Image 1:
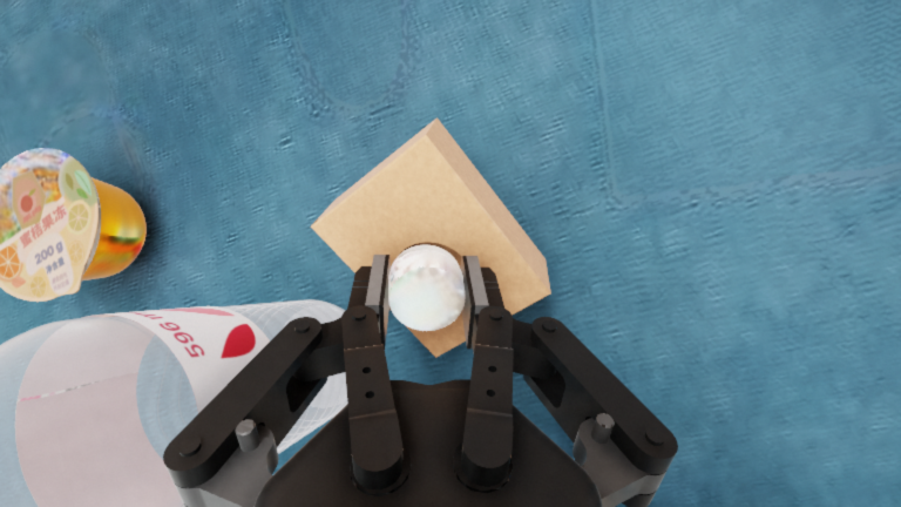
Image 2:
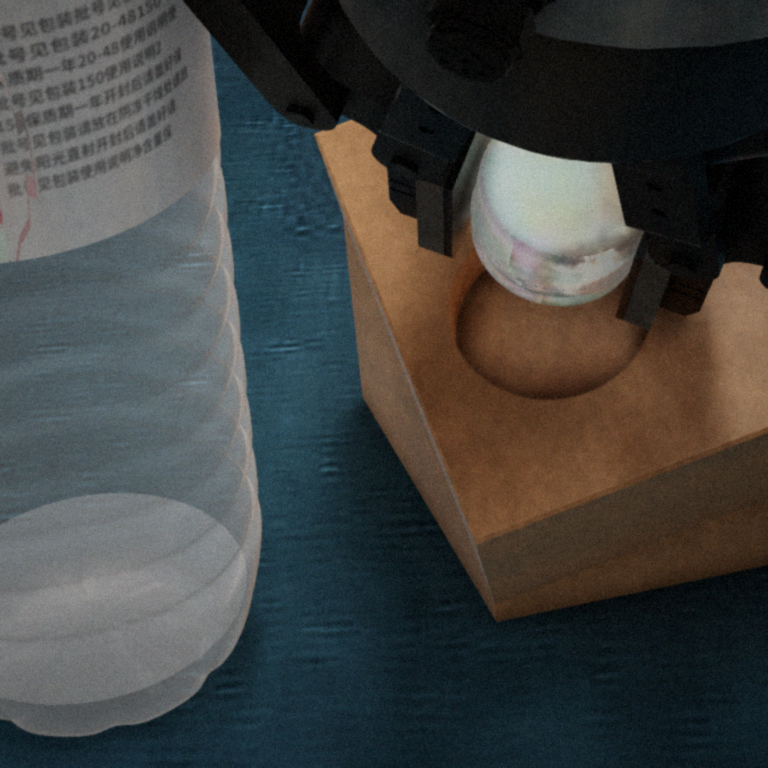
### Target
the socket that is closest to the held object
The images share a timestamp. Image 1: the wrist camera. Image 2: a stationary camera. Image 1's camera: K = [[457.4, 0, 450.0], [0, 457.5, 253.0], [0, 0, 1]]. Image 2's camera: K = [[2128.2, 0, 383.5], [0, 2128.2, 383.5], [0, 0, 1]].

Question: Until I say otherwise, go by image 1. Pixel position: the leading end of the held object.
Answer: (425, 277)

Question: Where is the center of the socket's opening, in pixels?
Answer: (431, 278)

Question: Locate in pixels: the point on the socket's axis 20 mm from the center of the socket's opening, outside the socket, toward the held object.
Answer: (424, 302)

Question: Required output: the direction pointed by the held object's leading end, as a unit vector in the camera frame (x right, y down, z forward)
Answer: [-0.08, -0.43, 0.90]

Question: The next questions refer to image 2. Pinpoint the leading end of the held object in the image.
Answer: (555, 228)

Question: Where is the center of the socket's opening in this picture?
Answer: (549, 304)

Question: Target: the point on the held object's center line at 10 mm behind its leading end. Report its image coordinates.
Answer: (562, 202)

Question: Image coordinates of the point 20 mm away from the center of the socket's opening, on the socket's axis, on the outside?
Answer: (540, 255)

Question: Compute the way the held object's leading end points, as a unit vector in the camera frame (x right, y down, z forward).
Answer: [-0.04, 0.39, 0.92]

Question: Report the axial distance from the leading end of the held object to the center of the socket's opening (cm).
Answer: 1.38

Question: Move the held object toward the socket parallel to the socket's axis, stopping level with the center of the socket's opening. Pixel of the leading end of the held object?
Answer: (561, 262)

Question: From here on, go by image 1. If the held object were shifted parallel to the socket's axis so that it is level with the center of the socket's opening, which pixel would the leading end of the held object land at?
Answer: (430, 261)

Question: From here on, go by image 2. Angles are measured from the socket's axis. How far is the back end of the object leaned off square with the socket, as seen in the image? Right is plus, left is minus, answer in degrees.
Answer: 10.7°

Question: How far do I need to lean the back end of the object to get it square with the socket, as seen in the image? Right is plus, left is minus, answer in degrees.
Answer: -10.7°

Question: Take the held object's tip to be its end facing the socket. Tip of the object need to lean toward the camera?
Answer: Yes

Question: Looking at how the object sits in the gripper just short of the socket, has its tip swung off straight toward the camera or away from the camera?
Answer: Its tip has swung 2.5° away from the camera.

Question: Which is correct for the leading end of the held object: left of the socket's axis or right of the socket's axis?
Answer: Right

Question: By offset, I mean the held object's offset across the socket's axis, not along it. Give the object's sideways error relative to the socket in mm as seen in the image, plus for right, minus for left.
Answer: +3.5 mm

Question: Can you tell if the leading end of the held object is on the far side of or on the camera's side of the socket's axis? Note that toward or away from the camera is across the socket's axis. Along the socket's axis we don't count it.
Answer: Far side

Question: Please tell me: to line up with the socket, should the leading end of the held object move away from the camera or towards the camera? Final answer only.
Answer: Towards

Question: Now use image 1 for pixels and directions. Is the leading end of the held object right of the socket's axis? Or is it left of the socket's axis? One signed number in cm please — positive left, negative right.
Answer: 0.28

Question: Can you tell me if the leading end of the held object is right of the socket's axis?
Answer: No
